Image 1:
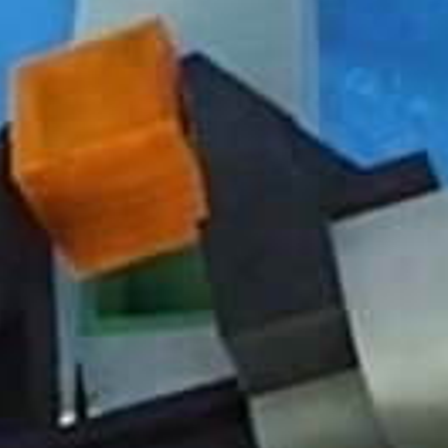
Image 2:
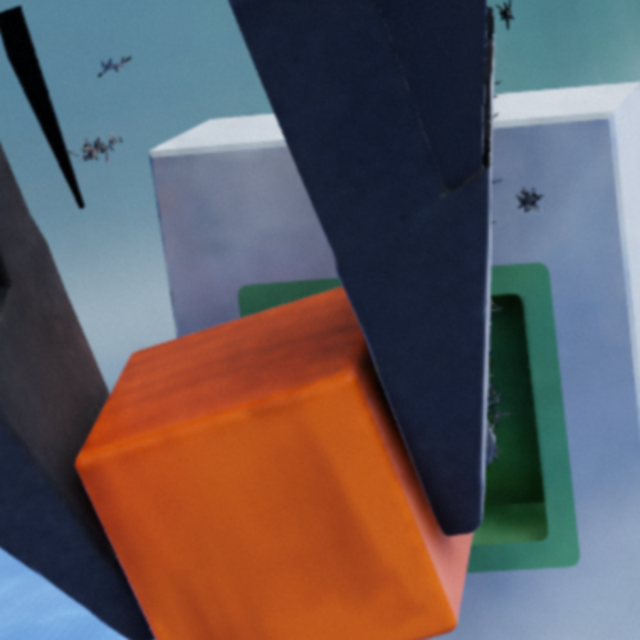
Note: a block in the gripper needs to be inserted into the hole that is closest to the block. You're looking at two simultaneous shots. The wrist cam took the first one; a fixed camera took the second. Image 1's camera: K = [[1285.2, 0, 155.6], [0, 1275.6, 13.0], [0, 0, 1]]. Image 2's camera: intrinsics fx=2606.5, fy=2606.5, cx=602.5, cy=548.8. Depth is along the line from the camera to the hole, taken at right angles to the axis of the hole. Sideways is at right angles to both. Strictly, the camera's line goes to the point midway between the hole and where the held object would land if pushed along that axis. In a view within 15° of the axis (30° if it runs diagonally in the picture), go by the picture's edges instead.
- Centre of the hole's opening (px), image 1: [171, 247]
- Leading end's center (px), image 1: [145, 198]
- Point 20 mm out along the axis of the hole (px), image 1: [139, 188]
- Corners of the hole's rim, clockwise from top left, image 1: [107, 193], [244, 178], [242, 308], [94, 320]
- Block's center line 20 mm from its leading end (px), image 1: [100, 112]
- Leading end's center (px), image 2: [306, 431]
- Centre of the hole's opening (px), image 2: [409, 427]
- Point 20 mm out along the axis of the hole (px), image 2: [368, 479]
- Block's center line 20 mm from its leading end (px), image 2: [275, 524]
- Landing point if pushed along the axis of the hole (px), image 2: [368, 365]
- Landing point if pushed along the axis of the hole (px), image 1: [188, 280]
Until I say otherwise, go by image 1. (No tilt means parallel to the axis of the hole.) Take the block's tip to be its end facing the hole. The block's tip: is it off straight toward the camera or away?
Toward, by 10°.
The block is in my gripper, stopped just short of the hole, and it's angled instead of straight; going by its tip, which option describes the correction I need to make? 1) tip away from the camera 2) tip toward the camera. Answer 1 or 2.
1
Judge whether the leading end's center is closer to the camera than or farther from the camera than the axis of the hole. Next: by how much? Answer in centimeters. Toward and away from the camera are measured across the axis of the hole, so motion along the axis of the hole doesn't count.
Closer, 0.8 cm
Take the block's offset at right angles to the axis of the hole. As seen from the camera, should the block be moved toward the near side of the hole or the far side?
far
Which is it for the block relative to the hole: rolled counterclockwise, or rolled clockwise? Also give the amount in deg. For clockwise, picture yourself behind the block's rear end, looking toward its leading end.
Counterclockwise, 12°
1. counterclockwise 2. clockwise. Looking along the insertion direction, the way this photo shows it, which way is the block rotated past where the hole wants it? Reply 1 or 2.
1
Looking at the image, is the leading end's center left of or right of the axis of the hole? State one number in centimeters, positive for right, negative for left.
0.0
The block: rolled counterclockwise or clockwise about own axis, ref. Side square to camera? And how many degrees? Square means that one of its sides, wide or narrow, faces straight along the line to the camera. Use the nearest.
Clockwise, 14°
